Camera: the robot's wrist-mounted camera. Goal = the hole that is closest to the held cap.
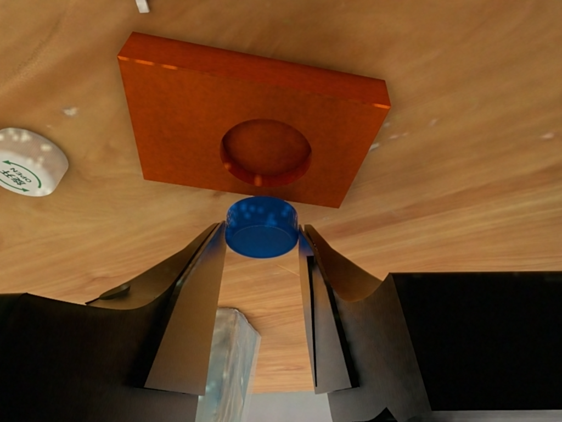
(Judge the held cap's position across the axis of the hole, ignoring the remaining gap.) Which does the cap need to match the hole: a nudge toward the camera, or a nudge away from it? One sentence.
It needs a nudge toward the camera.
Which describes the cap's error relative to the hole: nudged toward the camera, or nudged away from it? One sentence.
It's nudged away from the camera.
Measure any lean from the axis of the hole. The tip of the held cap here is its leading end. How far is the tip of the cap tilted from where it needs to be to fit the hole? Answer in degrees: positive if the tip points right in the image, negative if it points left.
-4°
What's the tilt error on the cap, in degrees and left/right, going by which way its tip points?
4° left
